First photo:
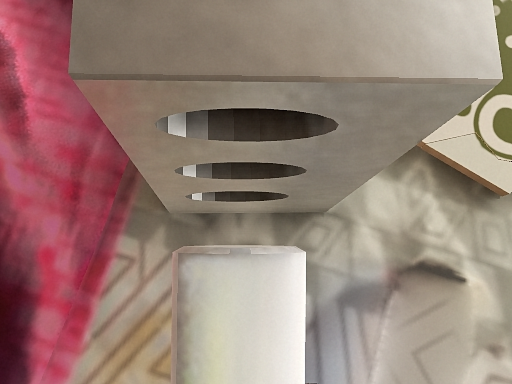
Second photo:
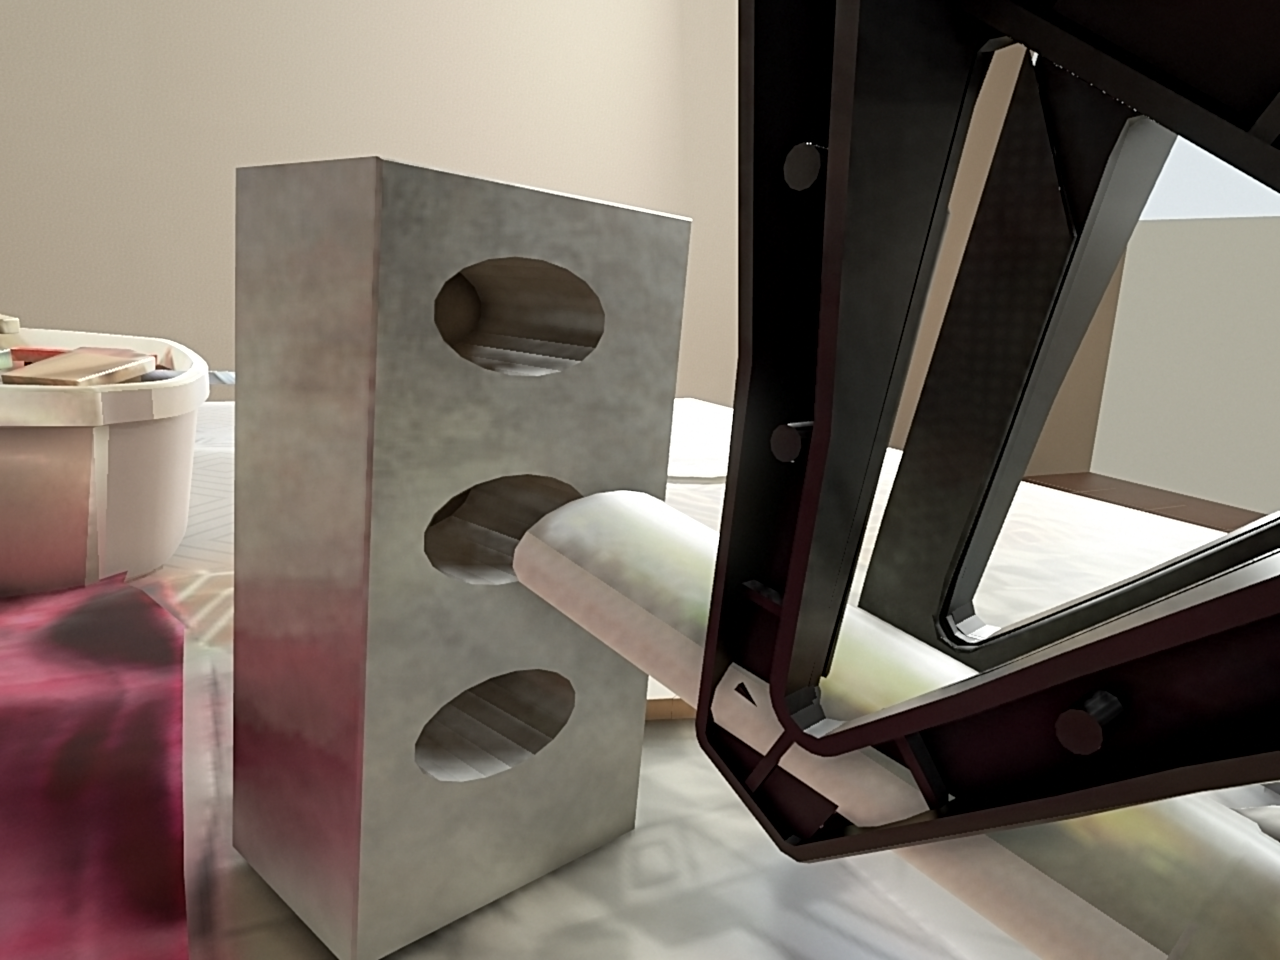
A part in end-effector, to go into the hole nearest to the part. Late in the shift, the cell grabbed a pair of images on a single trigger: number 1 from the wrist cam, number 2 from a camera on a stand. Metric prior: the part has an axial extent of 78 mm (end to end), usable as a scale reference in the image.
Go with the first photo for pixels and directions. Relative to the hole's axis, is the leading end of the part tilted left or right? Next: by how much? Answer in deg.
1° right
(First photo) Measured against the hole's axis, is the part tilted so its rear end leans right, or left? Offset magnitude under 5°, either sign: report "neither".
neither
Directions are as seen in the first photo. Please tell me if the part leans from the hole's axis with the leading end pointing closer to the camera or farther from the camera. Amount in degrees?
10° closer
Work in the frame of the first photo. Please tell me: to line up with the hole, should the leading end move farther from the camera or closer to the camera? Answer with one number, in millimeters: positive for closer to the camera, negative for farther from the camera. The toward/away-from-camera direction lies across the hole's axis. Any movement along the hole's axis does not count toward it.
-2.4
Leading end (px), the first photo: [240, 245]
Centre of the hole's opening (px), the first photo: [241, 171]
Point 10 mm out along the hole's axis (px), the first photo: [241, 220]
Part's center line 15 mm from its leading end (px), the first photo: [239, 324]
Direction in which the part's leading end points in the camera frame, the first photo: [0.01, -1.00, 0.02]
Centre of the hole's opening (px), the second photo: [513, 529]
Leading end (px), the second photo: [593, 539]
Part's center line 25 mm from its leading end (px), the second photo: [761, 643]
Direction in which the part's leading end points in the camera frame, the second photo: [-0.68, -0.36, 0.63]
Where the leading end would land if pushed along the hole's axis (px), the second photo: [511, 511]
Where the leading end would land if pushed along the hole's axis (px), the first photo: [239, 168]
